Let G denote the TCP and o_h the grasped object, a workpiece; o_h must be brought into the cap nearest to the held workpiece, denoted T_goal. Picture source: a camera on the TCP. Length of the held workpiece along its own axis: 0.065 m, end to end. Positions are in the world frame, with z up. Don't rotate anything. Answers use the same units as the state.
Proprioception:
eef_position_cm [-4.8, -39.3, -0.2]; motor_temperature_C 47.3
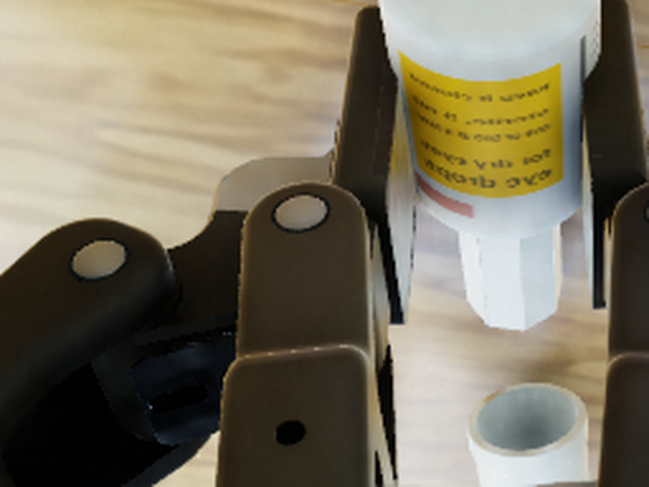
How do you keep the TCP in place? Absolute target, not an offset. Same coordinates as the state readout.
[-4.8, -39.3, -0.2]
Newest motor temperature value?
47.3 C
